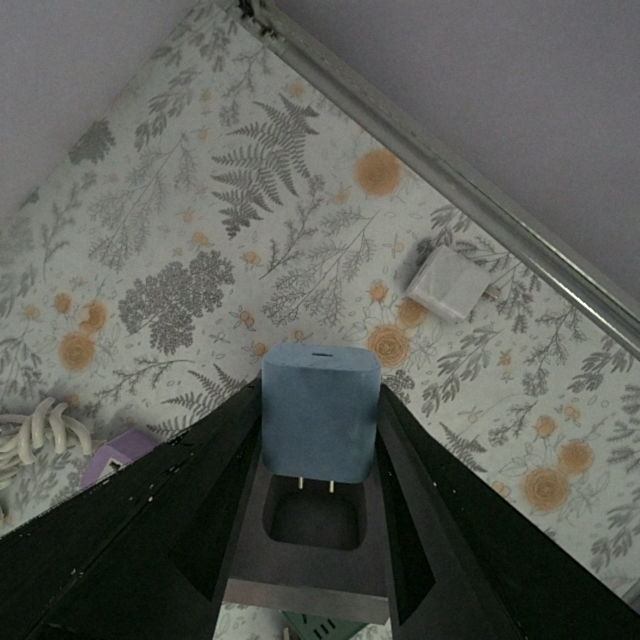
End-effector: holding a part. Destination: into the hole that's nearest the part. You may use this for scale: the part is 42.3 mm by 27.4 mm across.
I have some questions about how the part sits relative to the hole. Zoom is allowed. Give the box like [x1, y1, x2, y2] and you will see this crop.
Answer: [120, 270, 490, 640]
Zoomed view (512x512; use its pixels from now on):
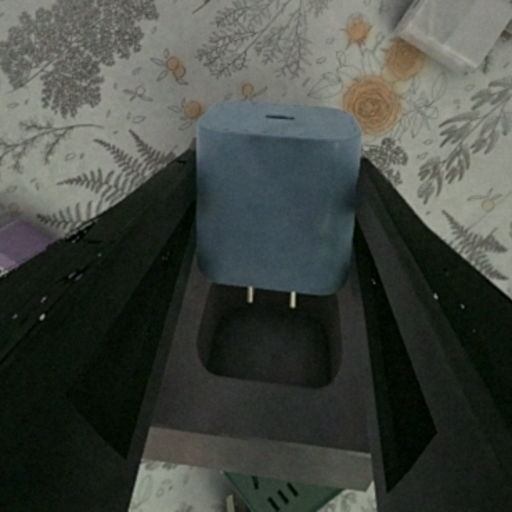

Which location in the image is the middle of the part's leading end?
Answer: (271, 297)

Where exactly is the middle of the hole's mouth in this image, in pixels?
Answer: (271, 318)

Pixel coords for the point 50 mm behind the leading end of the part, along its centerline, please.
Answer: (278, 142)

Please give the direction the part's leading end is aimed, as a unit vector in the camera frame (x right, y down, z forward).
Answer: [-0.04, 0.98, 0.17]

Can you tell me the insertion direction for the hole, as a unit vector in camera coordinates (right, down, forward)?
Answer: [-0.03, 0.88, 0.47]

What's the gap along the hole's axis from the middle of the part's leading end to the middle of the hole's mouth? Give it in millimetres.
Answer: 19.0 mm

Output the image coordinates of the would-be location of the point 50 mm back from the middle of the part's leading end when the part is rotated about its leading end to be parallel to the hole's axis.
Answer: (275, 179)

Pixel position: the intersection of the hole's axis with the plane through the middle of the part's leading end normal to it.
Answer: (272, 287)

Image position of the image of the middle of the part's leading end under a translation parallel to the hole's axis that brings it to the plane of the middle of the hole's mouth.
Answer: (270, 328)

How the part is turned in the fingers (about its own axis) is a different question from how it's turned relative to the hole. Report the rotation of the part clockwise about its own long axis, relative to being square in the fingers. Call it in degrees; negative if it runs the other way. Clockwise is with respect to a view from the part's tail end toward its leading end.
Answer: +1

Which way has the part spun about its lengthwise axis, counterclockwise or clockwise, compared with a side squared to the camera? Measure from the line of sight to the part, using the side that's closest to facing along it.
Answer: Clockwise

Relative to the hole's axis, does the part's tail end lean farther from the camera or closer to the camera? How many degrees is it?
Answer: Farther, 18°

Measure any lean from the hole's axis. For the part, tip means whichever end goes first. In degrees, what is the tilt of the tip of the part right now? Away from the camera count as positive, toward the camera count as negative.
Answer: -18°

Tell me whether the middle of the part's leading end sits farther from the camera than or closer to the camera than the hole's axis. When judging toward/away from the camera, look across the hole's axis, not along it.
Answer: Closer

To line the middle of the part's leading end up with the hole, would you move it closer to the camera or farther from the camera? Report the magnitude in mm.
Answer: Farther, 2.8 mm

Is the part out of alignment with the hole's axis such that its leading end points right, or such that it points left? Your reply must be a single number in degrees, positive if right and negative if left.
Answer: -1

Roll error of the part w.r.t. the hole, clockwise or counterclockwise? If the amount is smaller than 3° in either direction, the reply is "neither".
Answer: neither
